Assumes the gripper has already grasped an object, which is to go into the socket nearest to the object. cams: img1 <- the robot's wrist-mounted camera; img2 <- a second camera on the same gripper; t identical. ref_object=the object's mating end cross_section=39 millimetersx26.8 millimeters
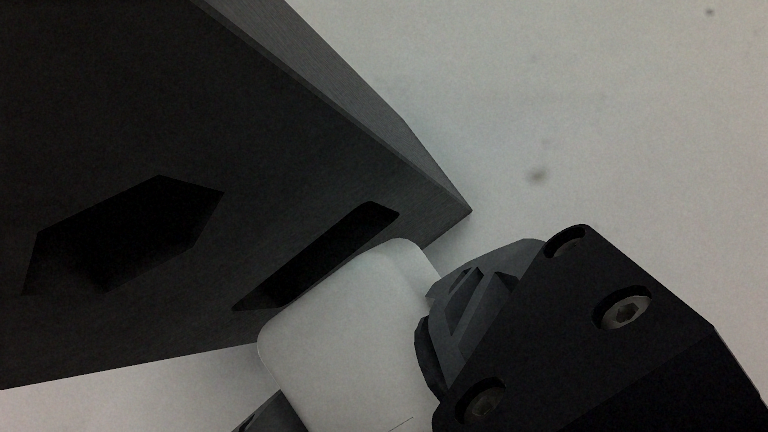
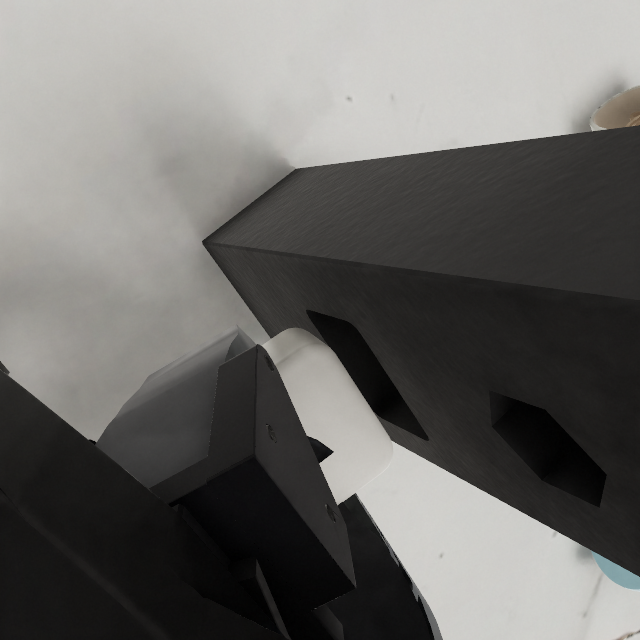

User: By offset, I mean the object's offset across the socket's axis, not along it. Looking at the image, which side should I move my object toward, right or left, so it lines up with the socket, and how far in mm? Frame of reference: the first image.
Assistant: Right, 1 mm
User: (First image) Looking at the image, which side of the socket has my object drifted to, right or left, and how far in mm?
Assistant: Left, 1 mm
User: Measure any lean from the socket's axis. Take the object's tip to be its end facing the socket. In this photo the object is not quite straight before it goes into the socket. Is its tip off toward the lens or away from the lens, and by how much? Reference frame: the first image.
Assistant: Toward the lens, 10°
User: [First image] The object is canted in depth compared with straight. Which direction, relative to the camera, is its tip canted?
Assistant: Toward the camera
